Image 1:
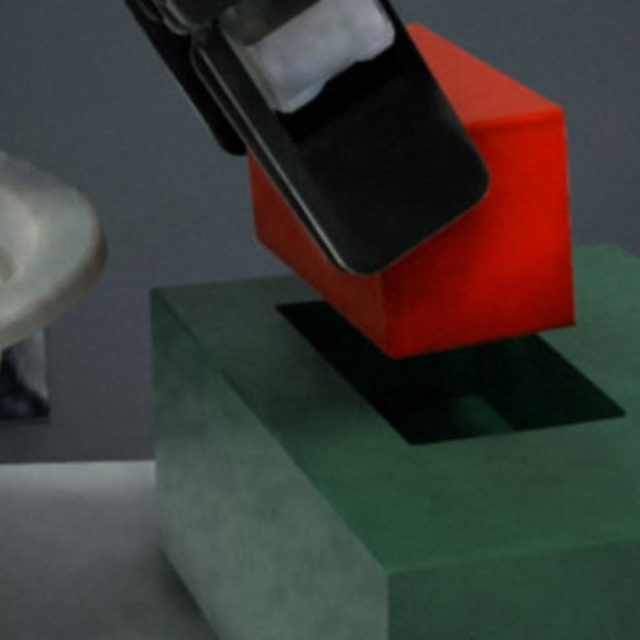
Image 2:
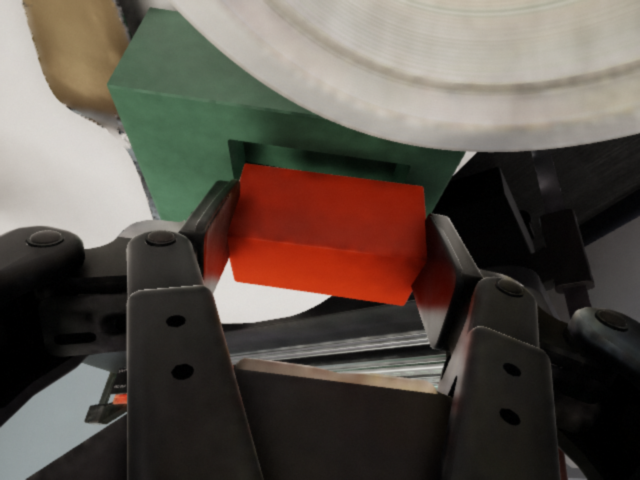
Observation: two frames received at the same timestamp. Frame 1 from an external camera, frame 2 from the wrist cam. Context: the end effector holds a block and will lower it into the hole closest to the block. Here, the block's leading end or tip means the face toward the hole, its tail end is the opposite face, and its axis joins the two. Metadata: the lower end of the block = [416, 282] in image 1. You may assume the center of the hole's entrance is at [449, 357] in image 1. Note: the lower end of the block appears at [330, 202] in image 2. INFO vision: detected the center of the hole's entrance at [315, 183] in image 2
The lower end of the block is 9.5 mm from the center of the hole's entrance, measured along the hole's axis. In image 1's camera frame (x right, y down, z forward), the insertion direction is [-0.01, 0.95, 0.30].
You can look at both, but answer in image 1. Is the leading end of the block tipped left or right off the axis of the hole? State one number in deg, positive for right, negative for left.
3
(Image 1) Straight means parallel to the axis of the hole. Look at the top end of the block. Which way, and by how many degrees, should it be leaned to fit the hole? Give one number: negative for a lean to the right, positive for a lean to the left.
-3°
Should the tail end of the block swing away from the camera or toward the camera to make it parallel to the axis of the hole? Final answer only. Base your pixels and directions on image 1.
Away
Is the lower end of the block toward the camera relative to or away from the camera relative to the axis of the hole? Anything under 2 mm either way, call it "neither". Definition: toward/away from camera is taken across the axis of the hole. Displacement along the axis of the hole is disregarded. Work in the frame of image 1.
Away
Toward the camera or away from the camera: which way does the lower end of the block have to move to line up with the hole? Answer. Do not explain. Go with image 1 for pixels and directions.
Toward
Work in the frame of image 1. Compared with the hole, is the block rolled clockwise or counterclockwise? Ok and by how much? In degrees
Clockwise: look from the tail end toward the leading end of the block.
Counterclockwise, 1°
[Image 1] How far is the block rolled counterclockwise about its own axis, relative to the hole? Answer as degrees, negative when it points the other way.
1
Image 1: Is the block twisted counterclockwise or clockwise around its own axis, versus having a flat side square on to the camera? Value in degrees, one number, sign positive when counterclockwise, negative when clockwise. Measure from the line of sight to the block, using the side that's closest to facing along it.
20
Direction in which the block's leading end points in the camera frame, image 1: [0.05, 0.94, 0.33]
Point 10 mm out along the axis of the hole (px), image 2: [312, 205]
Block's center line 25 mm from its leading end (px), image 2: [322, 262]
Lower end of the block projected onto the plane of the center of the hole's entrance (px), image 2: [332, 180]
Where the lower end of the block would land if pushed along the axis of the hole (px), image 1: [415, 347]
